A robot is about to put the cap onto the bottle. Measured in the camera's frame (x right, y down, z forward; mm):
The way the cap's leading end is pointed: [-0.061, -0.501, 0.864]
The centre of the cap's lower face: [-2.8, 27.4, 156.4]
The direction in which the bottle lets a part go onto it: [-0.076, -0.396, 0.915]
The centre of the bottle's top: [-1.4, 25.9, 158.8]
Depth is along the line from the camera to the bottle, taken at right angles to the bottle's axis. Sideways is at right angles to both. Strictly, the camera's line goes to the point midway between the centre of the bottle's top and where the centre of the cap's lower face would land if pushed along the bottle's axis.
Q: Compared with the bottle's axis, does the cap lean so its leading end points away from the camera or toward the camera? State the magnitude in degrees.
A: toward, 7°
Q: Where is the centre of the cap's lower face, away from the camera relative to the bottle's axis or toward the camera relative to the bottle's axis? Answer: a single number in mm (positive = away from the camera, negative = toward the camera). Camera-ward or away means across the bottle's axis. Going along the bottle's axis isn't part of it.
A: 0.3
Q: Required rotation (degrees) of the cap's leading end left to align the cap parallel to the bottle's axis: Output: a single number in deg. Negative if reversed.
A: 1
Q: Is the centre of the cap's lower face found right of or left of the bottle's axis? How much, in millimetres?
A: left, 1.6 mm
